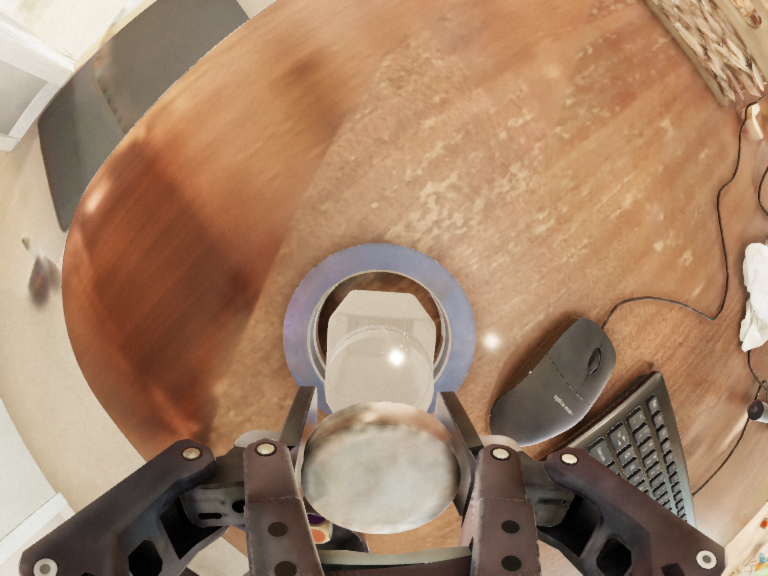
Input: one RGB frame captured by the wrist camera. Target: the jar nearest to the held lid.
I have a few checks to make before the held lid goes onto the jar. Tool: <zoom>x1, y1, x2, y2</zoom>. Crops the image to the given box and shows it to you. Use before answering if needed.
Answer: <zoom>280, 260, 560, 540</zoom>
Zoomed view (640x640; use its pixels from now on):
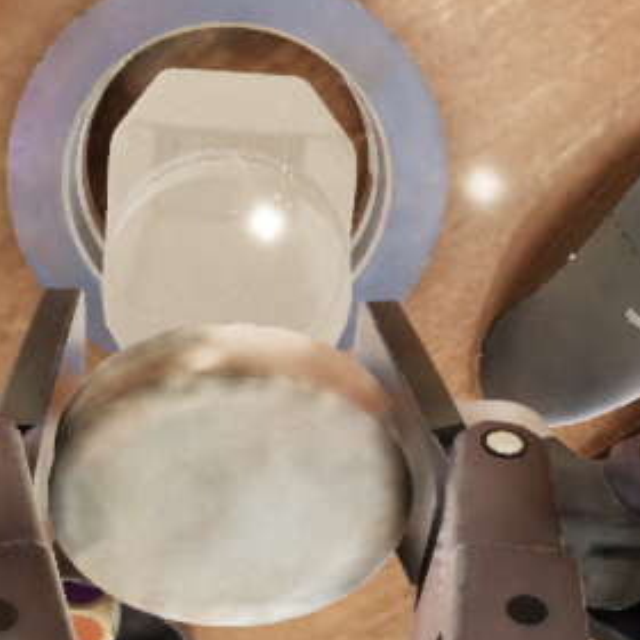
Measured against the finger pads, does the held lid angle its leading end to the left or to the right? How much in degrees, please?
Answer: right, 2.2°
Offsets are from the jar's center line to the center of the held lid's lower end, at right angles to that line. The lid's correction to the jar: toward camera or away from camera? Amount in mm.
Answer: Toward camera, 16.6 mm.
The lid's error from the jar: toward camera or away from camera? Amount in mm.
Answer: Away from camera, 16.6 mm.
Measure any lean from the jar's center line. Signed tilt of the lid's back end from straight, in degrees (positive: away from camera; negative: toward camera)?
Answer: +5.9°
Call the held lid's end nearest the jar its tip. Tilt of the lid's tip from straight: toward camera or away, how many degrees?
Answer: Toward, 5.9°
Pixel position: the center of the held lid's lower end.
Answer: x=228, y=466
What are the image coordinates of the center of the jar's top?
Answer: x=226, y=297
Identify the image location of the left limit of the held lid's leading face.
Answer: x=55, y=459
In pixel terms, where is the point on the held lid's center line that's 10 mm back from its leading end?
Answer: x=229, y=518
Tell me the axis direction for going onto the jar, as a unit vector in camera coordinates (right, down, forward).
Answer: [-0.01, -0.10, 0.99]
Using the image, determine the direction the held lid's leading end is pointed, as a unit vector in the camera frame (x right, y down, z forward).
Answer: [-0.02, -0.20, 0.98]
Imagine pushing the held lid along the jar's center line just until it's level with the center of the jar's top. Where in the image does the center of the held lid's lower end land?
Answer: x=229, y=396
